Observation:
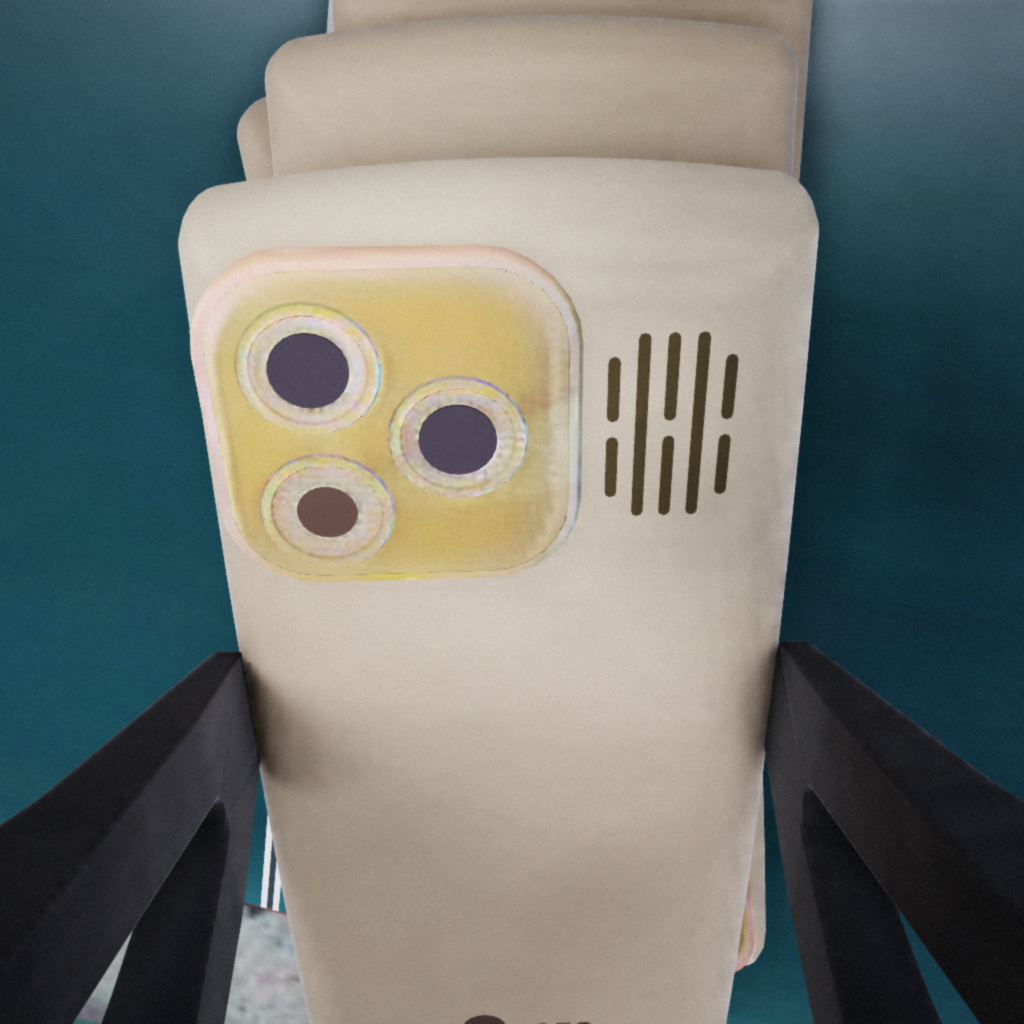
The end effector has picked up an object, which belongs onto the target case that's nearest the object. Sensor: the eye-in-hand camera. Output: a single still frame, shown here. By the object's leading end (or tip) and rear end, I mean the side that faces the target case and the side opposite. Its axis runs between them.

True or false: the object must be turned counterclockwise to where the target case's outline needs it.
True

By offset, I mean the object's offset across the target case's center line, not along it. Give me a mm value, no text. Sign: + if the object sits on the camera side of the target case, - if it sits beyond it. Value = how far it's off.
-7.8

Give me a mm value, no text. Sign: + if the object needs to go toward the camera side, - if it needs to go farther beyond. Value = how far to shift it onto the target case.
7.8

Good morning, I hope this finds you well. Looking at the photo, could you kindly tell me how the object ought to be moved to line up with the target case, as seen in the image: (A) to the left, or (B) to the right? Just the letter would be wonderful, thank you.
A

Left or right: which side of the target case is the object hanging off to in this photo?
right

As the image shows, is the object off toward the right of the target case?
Yes

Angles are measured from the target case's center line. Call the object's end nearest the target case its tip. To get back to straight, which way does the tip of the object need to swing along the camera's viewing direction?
Away from the camera

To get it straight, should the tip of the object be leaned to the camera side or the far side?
Lean it 5° to the far side.

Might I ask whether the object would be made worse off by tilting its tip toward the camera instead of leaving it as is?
Yes

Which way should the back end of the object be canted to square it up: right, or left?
It should be canted left.
